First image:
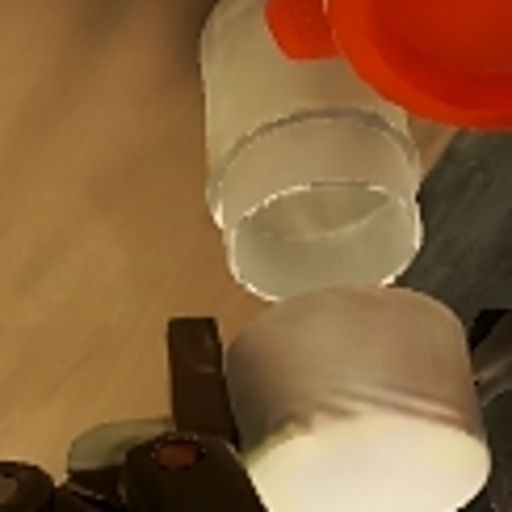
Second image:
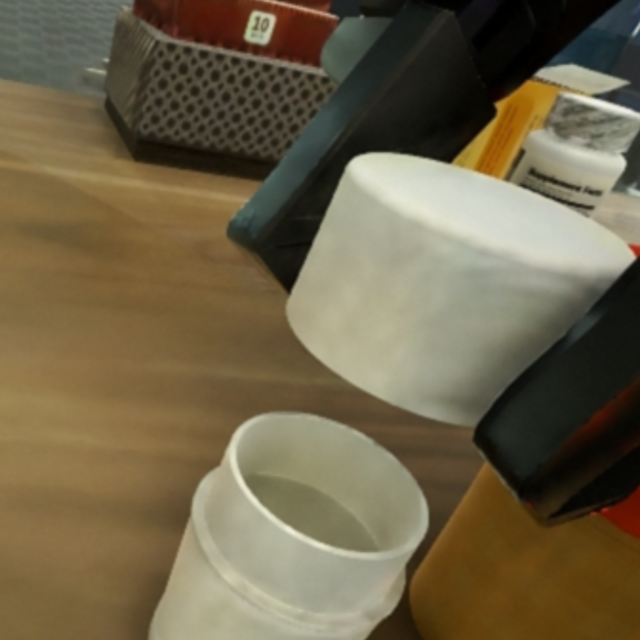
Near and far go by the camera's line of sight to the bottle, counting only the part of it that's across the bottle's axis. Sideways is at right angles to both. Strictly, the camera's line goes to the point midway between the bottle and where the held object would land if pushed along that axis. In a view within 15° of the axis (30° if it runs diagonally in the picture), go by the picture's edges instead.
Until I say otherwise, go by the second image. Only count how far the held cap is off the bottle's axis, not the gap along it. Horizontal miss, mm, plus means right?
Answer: 1 mm
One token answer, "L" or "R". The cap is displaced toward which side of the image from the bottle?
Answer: R
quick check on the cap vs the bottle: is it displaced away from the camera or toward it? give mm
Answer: away from the camera, 3 mm
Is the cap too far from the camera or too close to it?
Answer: Too far from the camera, by 3 mm.
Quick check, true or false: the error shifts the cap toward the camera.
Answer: False
